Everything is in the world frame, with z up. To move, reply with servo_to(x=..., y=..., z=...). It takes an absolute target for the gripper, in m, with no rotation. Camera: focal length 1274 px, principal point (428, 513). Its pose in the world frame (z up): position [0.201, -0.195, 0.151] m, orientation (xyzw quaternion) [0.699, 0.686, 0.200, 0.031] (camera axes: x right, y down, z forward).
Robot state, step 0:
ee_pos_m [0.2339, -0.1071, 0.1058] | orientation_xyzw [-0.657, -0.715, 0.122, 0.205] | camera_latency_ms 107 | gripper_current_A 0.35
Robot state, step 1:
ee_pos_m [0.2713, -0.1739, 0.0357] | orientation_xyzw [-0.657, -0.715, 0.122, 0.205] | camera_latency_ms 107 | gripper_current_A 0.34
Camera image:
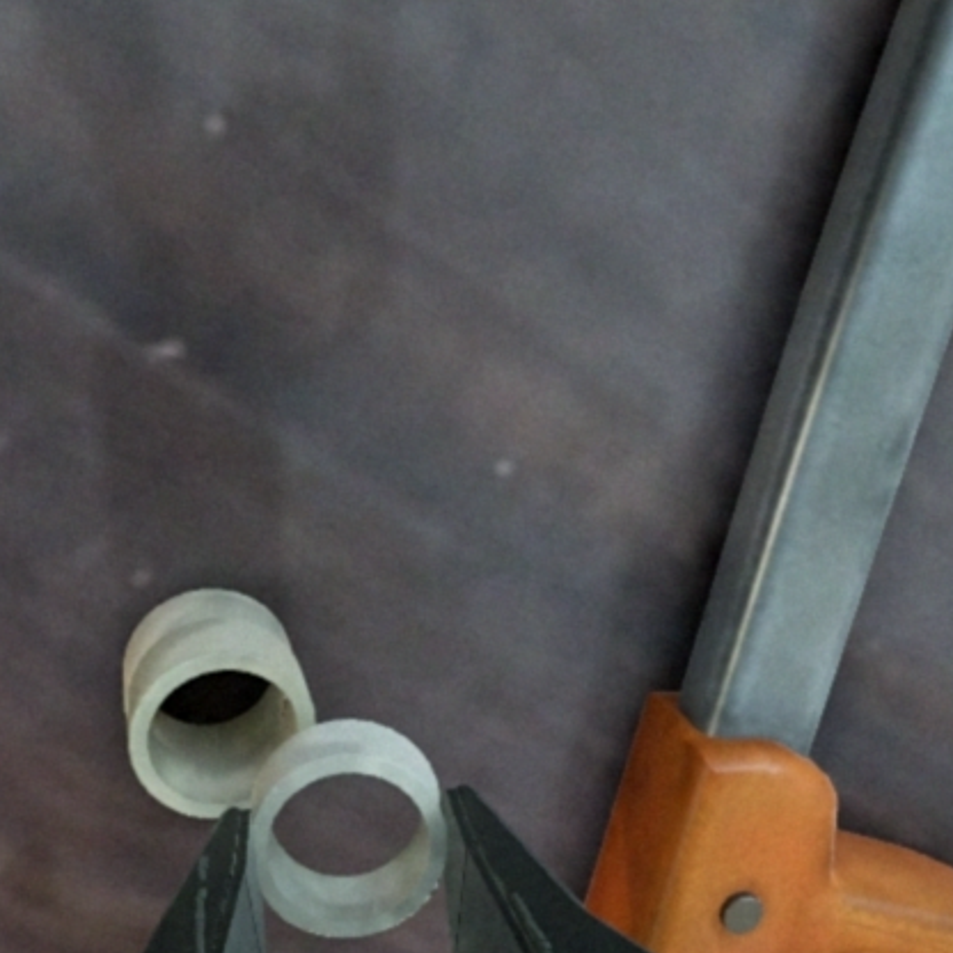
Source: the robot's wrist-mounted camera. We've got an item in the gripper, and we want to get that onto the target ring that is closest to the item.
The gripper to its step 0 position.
servo_to(x=0.2339, y=-0.1071, z=0.1058)
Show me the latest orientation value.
[-0.657, -0.715, 0.122, 0.205]
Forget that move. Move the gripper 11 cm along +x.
servo_to(x=0.3813, y=-0.1739, z=0.0357)
